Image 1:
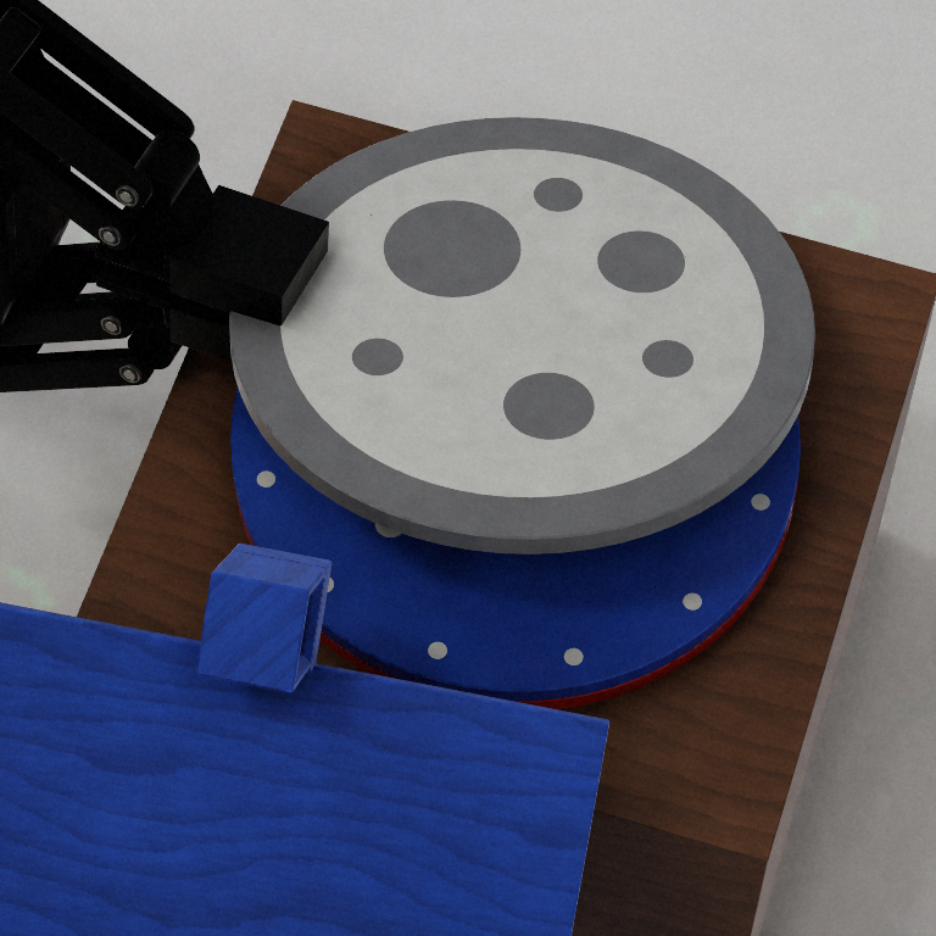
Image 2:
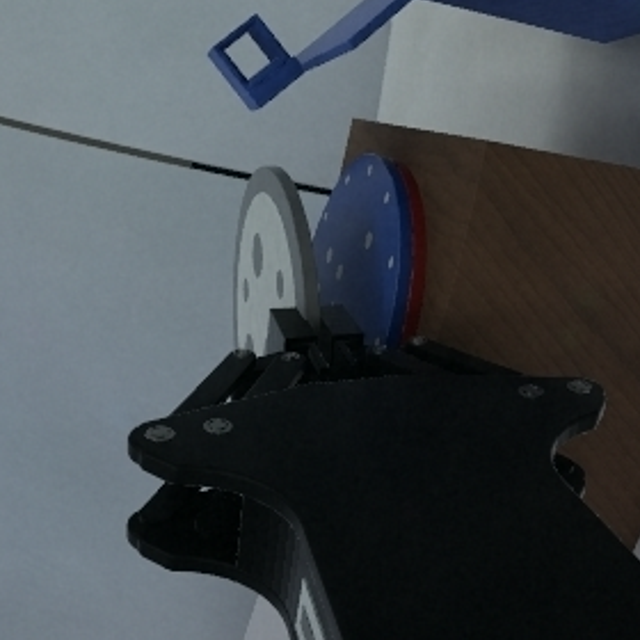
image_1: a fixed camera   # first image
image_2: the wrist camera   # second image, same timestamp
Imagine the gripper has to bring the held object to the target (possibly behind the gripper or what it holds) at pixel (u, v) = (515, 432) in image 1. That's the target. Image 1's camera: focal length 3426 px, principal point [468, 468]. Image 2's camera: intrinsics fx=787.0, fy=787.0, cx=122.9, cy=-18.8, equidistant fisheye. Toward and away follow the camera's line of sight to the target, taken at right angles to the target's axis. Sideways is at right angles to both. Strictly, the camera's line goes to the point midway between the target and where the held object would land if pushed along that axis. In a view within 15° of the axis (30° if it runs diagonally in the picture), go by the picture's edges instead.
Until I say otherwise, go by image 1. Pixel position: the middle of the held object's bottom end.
[521, 332]
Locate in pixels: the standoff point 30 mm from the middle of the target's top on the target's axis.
[520, 336]
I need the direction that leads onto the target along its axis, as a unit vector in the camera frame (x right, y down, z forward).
[-0.01, 0.48, 0.88]
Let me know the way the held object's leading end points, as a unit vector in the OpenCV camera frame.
[-0.01, 0.66, 0.75]
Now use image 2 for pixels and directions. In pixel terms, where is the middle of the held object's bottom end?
[275, 317]
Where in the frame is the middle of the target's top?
[337, 300]
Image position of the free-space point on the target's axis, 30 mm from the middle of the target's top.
[242, 284]
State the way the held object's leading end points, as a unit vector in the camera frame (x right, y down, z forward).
[1.00, 0.02, 0.05]
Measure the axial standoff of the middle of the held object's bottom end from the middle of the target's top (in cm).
1.8 cm
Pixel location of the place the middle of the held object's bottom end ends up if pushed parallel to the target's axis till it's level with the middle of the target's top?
[332, 326]
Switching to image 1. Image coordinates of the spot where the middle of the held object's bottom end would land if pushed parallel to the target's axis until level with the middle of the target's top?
[519, 390]
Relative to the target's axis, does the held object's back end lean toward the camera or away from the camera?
away
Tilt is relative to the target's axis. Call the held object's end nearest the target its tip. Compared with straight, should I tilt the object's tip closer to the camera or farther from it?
Farther from the camera.
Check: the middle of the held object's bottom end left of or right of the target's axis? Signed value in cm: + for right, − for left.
0.0
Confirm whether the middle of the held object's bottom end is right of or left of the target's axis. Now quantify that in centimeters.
0.0 cm
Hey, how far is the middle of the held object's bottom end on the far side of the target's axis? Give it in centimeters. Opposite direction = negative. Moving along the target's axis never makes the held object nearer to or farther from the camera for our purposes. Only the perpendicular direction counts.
0.8
